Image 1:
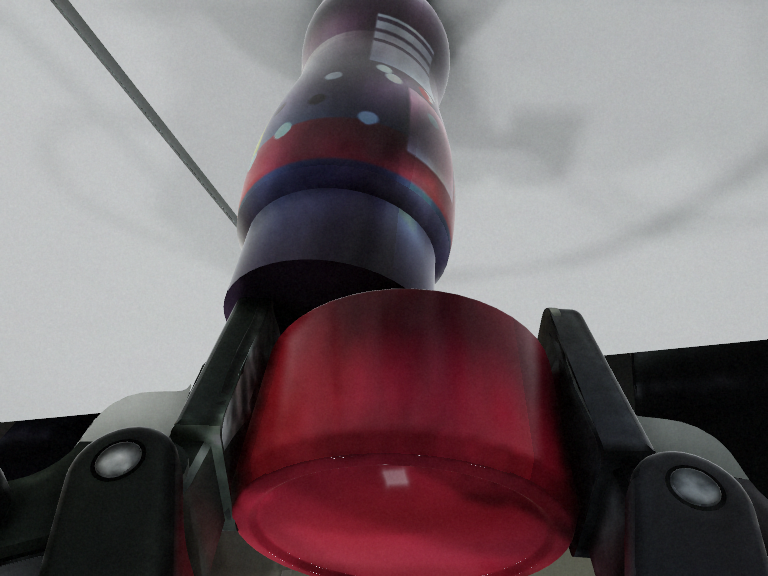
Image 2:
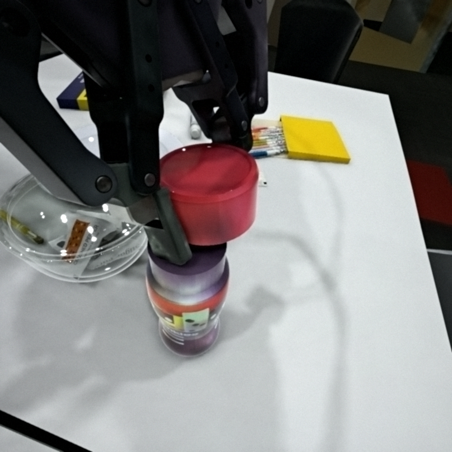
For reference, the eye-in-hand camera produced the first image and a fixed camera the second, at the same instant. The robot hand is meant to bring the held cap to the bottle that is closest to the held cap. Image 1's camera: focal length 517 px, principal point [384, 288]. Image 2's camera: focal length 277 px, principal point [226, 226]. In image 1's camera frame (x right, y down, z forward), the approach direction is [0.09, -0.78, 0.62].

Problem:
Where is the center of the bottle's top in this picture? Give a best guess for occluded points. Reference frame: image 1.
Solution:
[328, 328]

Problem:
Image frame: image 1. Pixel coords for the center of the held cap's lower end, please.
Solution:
[406, 386]

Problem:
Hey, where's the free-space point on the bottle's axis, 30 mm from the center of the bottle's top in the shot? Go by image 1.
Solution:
[300, 480]

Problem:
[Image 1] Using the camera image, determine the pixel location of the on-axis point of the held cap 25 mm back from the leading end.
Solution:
[398, 523]

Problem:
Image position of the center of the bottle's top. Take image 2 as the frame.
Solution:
[187, 241]

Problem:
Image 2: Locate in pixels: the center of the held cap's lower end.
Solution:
[208, 211]

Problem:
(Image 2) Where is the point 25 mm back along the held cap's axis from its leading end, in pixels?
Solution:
[205, 169]

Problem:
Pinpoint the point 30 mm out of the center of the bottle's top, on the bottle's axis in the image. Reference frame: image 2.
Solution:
[186, 198]

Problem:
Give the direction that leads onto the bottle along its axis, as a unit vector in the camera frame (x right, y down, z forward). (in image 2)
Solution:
[-0.08, 0.69, 0.72]

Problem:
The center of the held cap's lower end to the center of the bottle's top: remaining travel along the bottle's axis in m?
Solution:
0.011 m

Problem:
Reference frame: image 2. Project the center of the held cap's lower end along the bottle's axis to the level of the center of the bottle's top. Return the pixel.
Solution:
[208, 225]

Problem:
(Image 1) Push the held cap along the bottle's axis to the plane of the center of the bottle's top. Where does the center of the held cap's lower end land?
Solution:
[409, 335]

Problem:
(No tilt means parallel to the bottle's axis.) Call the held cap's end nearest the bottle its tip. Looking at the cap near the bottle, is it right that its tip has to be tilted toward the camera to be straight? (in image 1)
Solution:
Yes

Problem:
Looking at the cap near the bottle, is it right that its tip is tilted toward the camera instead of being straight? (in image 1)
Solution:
No

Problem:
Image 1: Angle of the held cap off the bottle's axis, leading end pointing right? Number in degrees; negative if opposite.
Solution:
0
